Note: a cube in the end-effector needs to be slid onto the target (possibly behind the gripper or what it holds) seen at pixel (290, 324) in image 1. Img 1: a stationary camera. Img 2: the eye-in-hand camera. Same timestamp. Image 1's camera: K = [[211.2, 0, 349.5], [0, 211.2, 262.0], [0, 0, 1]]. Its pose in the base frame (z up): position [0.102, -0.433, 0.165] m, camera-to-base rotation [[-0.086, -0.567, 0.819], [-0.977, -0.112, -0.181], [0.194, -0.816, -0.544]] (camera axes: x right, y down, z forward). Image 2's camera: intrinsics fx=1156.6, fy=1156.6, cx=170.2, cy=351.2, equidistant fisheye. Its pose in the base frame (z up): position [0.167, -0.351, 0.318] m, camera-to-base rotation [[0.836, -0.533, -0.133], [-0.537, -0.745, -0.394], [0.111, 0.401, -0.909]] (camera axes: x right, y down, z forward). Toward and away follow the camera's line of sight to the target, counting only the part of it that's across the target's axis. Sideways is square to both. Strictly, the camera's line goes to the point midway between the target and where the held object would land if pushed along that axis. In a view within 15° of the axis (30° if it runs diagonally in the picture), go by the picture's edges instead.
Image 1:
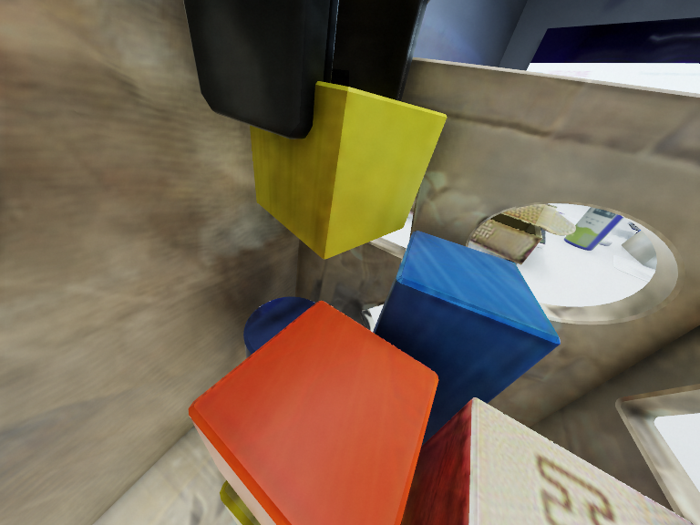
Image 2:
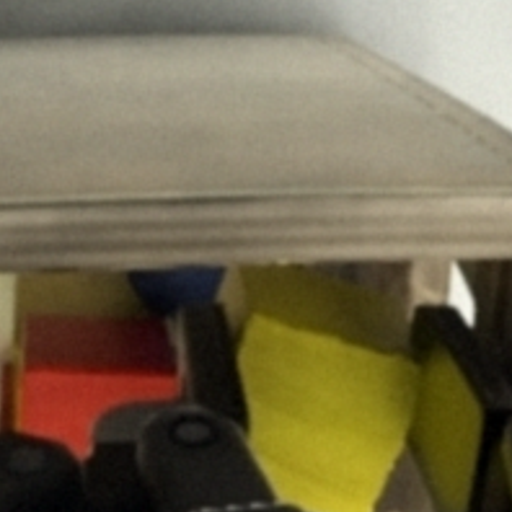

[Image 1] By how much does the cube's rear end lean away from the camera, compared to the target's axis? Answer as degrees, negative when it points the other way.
-4
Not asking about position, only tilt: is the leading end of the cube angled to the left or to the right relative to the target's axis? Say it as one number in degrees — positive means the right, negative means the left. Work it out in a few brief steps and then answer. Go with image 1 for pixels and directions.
Leading end at [332, 216]
20 mm back along its center line: [344, 133]
If it were straight, that would be at [345, 133]
The difference has a component of 1.8 px to the left
At about 4.53 px/mm, that's 1.8 / 4.53 = 0.4 mm
Its rear end leans asin(0.4 / 20) = 1° that way, so its leading end points to the right
=> 1
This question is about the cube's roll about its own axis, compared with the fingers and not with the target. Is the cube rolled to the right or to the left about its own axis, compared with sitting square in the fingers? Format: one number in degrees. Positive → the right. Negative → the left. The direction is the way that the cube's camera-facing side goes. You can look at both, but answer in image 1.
-17
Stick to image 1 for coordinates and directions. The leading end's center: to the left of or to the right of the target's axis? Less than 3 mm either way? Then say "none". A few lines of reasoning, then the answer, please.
Leading end at [332, 216], target at [290, 324]
Gap along the axis ≈ 38.2 mm
Pushed straight on, it lands at [317, 311]
Its miss has a component of 25.1 px to the right
Scale that way ≈ 2.84 px/mm
Offset = 25.1 / 2.84 = 8.8 mm
=> right
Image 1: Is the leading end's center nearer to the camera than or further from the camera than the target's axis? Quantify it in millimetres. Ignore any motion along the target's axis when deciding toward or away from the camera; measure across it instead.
further, 6.5 mm
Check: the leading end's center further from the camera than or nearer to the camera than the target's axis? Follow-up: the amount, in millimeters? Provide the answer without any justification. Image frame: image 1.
further, 6.5 mm
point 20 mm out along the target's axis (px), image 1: [293, 279]
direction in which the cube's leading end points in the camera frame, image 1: [-0.18, 0.78, 0.60]
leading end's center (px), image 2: [287, 349]
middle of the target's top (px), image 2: [197, 256]
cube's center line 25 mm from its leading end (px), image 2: [309, 419]
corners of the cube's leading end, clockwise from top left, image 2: [233, 248], [397, 296], [336, 442], [178, 401]
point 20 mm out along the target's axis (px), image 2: [212, 292]
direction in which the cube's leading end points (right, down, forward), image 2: [-0.04, -0.42, 0.91]
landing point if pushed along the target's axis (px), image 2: [248, 272]
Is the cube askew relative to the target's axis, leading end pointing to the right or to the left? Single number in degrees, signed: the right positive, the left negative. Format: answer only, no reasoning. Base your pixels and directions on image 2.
4
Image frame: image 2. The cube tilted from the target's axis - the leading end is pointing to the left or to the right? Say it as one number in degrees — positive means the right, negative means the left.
4
